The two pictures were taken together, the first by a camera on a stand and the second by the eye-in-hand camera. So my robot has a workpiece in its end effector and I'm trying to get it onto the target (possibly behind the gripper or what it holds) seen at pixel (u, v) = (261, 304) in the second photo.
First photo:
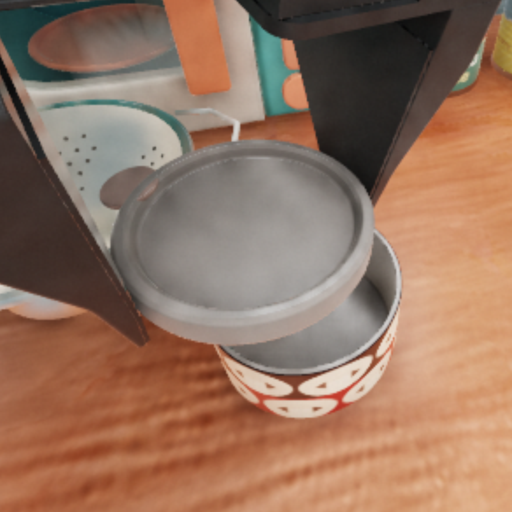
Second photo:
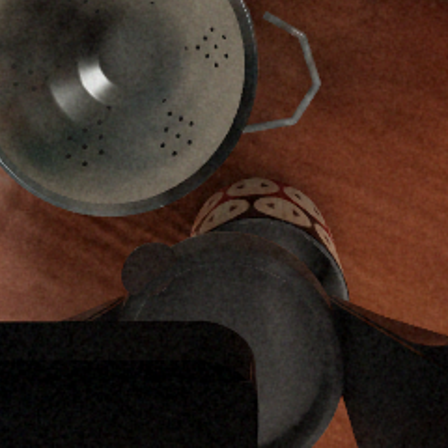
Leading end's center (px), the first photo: (252, 234)
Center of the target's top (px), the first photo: (303, 276)
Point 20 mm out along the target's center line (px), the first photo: (298, 236)
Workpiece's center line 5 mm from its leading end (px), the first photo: (251, 222)
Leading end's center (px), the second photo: (226, 338)
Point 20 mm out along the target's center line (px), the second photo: (261, 355)
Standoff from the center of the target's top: 22.4 mm
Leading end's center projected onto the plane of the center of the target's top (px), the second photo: (232, 284)
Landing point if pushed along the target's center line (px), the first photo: (263, 280)

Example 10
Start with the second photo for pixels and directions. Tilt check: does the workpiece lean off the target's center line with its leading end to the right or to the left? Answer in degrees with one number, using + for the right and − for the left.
-4

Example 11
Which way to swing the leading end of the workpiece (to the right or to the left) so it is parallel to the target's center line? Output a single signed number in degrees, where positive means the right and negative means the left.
4

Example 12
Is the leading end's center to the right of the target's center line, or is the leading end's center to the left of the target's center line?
Left

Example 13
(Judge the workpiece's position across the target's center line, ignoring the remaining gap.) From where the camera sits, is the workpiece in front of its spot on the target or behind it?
in front

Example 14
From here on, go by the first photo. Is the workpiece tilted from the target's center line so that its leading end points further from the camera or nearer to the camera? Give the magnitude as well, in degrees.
Nearer, 1°

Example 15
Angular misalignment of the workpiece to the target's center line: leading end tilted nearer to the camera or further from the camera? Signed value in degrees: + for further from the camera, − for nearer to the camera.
-1
